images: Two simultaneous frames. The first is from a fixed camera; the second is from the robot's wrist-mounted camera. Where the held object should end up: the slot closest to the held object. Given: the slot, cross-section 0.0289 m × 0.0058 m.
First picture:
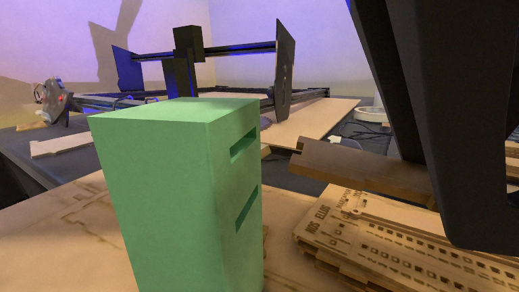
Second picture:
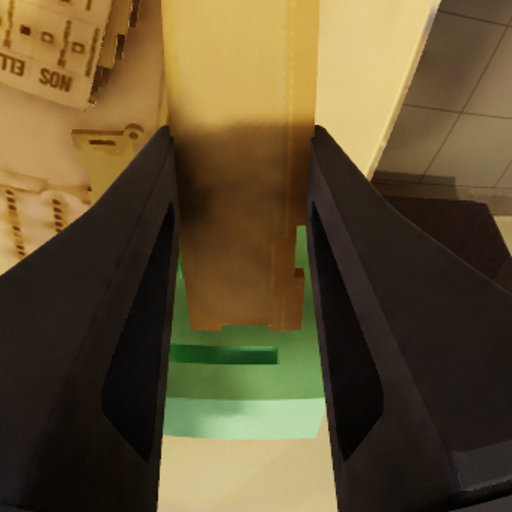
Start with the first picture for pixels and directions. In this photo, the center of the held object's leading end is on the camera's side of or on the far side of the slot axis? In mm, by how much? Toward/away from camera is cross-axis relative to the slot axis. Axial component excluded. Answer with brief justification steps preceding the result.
The first picture: leading end at [294, 150], slot at [245, 142]
The second picture: leading end at [245, 326], slot at [224, 355]
Let g be the gap along the axis, d the offset away from the first picture's camera, and s the offset downward in the first picture
s ≈ 1.6 mm
In the first picture it looks 16.3 mm out along the axis: 0.94 g + 0.33 d = 16.3
In the second picture it looks 5.8 mm across the axis (right is positive): -0.88 d + 0.48 s = 5.8
Solving: g = 19.3 mm, d = -5.7 mm
Final answer: Camera's side, 5.7 mm

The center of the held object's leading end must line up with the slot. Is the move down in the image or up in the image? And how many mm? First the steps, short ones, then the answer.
Leading end at [294, 150], slot at [245, 142]
Gap along the axis ≈ 19.3 mm
Pushed straight in, it lands at [239, 146]
Its miss has a component of 4.3 px down in the image
Scale that way ≈ 2.71 px/mm
Offset = 4.3 / 2.71 = 1.6 mm
Final answer: Up, 1.6 mm

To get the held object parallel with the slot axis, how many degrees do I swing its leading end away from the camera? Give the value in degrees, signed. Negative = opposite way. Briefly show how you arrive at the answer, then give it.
Leading end at [294, 150]
30 mm back along its center line: [391, 175]
If it were straight, that would be at [396, 158]
The difference has a component of 2.1 px away from the camera
At about 1.17 px/mm, that's 2.1 / 1.17 = 1.8 mm
Its back end leans asin(1.8 / 30) = 3° that way, so its leading end points towards the camera
Final answer: 3

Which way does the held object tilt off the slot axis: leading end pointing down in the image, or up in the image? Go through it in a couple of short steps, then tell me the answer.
Leading end at [294, 150]
30 mm back along its center line: [391, 175]
If it were straight, that would be at [396, 158]
The difference has a component of 16.9 px down in the image
At about 3.36 px/mm, that's 16.9 / 3.36 = 5.0 mm
Its back end leans asin(5.0 / 30) = 10° that way, so its leading end points up in the image
Final answer: Up
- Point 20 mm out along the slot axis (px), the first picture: [298, 146]
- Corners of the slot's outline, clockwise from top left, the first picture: [229, 148], [256, 125], [256, 138], [230, 165]
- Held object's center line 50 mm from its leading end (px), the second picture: [242, 166]
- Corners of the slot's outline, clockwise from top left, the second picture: [170, 343], [279, 346], [279, 364], [168, 361]
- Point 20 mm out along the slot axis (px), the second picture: [220, 323]
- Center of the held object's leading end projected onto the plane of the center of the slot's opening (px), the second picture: [246, 357]
